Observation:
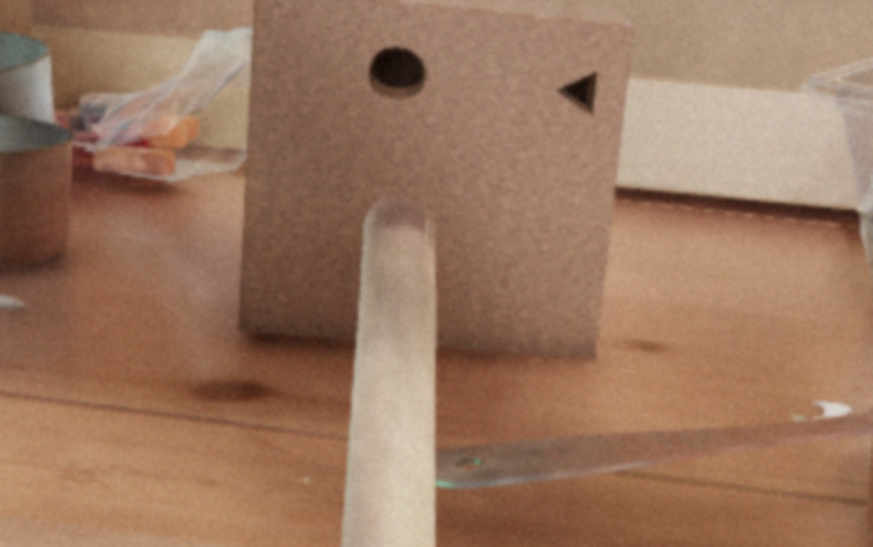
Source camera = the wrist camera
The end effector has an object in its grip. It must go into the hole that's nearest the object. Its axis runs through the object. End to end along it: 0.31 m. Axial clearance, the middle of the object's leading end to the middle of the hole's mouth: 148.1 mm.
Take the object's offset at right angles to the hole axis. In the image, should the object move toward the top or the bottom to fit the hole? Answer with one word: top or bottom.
top
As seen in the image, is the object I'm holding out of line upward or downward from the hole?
downward
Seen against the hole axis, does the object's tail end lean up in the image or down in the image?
Down
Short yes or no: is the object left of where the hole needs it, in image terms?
No
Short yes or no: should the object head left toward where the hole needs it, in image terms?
Yes
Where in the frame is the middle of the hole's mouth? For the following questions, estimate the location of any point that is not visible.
[397, 74]
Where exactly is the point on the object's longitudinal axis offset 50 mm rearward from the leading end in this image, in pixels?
[394, 387]
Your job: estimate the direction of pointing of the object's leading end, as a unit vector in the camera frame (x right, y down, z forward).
[-0.06, -0.59, 0.81]
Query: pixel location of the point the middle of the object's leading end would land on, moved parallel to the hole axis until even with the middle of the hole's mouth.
[408, 93]
